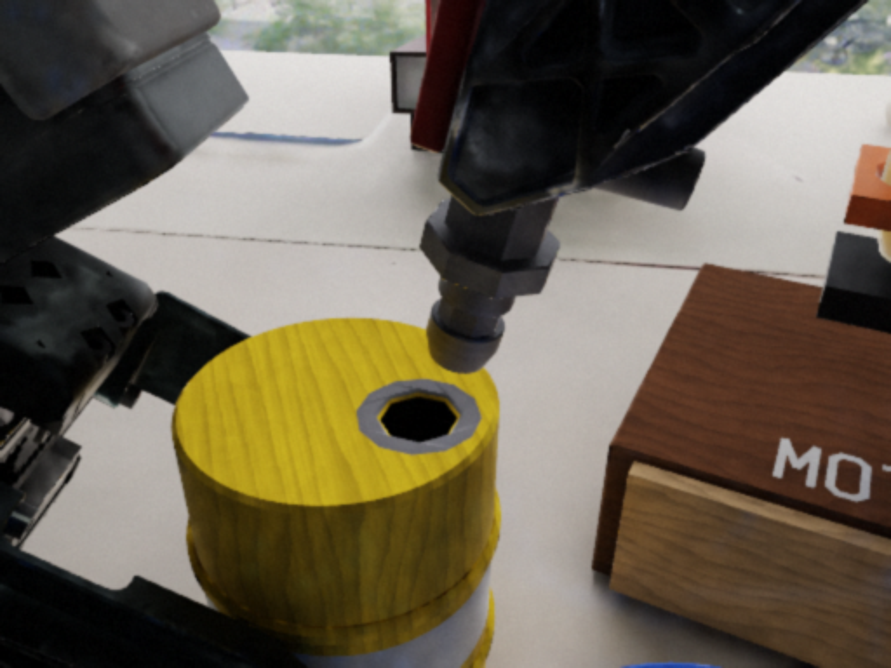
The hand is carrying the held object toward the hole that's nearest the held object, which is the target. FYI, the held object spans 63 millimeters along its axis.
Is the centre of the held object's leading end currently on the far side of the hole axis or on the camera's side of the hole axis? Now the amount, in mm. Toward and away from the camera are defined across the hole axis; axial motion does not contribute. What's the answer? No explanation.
Camera's side, 6 mm
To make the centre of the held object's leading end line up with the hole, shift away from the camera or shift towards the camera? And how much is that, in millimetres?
Away, 6 mm
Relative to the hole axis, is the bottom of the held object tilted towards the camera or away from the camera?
Away
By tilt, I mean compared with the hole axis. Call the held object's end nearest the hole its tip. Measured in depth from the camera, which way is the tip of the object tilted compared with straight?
Away from the camera
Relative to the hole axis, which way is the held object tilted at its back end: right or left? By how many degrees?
Right, 12.4 degrees
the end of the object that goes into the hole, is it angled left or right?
left
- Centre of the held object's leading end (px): [456, 355]
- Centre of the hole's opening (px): [419, 414]
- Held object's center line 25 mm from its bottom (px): [496, 225]
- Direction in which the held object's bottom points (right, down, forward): [-0.22, 0.77, 0.60]
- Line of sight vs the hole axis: 52.5 degrees
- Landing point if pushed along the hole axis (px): [455, 435]
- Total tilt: 13.9 degrees
